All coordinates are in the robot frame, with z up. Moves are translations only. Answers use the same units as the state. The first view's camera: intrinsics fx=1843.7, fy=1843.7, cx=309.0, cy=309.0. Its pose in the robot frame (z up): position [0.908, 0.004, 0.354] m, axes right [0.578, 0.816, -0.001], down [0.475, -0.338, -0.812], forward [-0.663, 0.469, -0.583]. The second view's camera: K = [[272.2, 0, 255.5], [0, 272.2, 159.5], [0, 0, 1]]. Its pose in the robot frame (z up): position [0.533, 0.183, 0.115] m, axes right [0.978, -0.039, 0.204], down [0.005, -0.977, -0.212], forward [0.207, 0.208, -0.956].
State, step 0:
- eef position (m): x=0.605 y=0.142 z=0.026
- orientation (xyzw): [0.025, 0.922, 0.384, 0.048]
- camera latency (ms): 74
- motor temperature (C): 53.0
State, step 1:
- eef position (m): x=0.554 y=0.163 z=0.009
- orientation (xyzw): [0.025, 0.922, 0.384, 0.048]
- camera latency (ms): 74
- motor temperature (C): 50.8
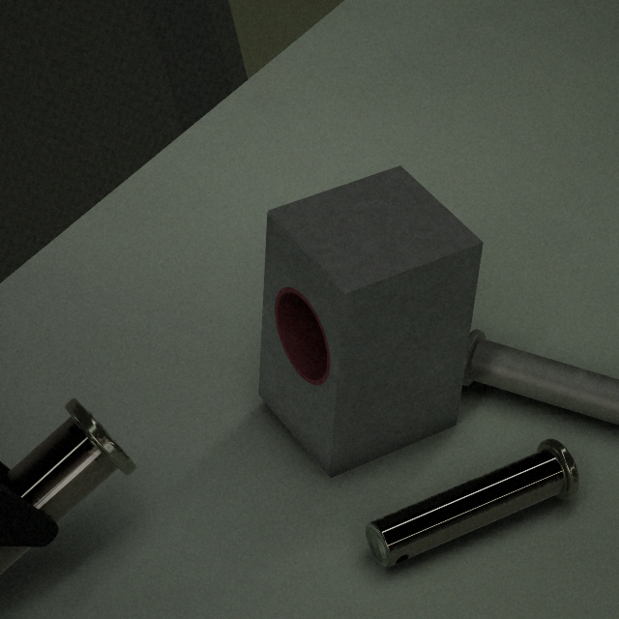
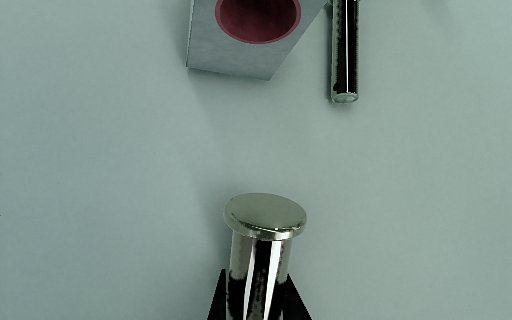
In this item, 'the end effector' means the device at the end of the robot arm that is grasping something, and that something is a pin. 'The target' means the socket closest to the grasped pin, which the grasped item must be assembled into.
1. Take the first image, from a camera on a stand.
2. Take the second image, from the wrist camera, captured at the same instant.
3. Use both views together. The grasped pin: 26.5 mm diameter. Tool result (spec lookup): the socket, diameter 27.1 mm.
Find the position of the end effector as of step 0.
x=0.605 y=0.142 z=0.026
